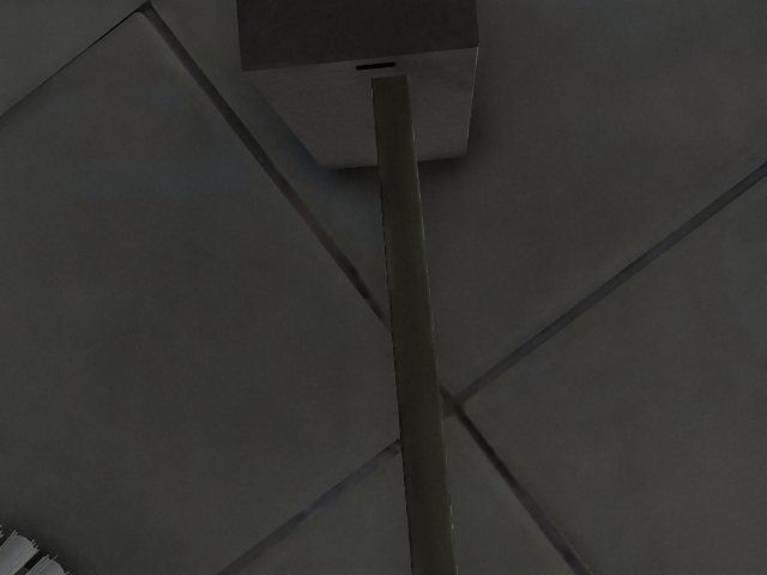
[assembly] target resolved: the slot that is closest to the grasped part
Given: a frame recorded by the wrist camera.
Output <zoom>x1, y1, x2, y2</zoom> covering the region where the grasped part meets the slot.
<zoom>210, 0, 530, 320</zoom>
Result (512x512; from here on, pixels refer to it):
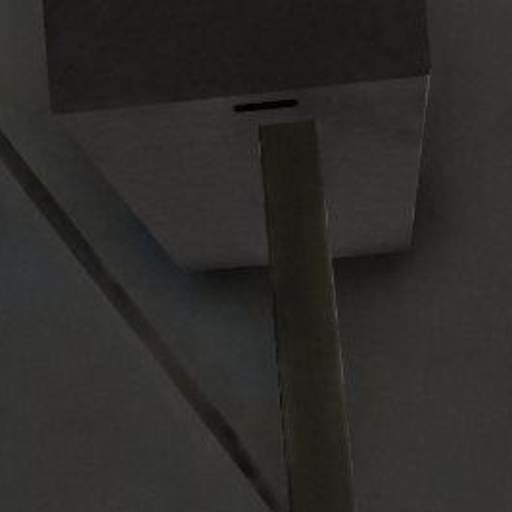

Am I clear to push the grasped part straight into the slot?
Not yet. Swing the grasped part's tail end 13.9° further from the camera, pivoting on its leading end. Shift the grasped part 1.7 mm to the left and 4.2 mm further from the camera. Then push it straight in.

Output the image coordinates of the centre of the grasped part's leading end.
[288, 126]

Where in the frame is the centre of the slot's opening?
[265, 105]

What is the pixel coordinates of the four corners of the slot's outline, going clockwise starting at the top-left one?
[231, 105], [297, 98], [298, 106], [234, 113]

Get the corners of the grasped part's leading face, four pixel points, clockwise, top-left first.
[257, 126], [317, 118], [318, 127], [258, 134]

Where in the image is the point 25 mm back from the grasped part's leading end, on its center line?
[314, 418]

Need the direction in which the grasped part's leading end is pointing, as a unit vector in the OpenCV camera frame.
[-0.08, -0.95, 0.29]

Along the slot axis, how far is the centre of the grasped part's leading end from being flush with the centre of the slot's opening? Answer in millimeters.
3.3 mm

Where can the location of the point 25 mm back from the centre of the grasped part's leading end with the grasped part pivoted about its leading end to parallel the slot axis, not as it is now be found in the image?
[312, 433]

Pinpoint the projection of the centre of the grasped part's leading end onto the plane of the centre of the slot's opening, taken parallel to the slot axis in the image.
[284, 86]
